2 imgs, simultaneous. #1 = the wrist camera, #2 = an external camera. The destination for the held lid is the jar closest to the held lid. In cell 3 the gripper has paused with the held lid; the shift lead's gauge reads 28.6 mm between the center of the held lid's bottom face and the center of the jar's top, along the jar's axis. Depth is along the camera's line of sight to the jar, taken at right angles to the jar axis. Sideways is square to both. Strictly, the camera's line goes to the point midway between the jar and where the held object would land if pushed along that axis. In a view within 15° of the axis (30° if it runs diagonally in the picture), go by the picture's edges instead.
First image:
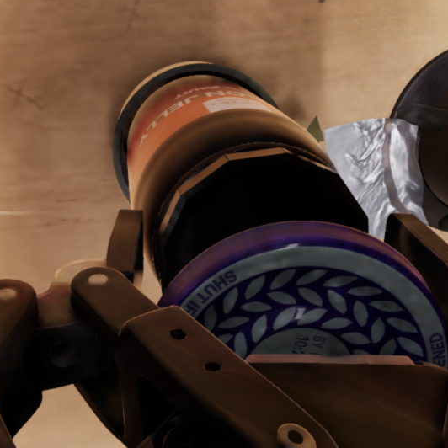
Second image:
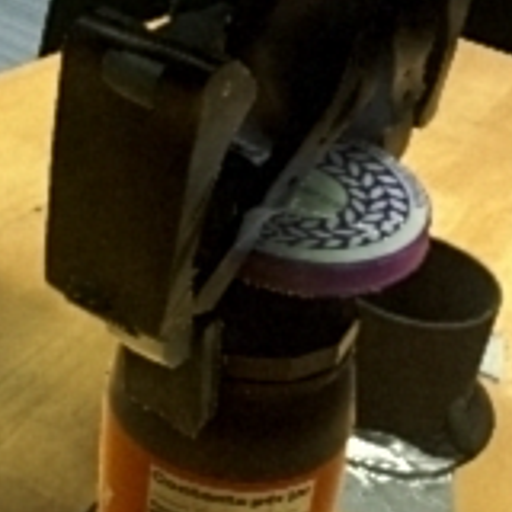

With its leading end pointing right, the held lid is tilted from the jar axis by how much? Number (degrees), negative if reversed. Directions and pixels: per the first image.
6
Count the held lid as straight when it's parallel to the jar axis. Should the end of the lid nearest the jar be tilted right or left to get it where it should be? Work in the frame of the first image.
left
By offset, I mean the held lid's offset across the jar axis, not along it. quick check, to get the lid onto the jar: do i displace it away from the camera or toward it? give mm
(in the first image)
toward the camera, 8.0 mm
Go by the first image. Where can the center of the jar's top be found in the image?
(266, 259)
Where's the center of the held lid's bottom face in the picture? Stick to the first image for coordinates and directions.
(291, 354)
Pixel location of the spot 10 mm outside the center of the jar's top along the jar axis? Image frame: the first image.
(276, 276)
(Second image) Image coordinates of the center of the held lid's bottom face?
(296, 210)
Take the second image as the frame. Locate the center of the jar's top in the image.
(248, 289)
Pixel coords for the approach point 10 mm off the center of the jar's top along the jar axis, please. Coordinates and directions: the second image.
(253, 257)
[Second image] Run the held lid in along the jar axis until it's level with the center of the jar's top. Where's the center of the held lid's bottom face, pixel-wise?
(277, 307)
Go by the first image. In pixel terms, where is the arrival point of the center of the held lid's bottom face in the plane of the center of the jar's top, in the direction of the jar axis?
(260, 291)
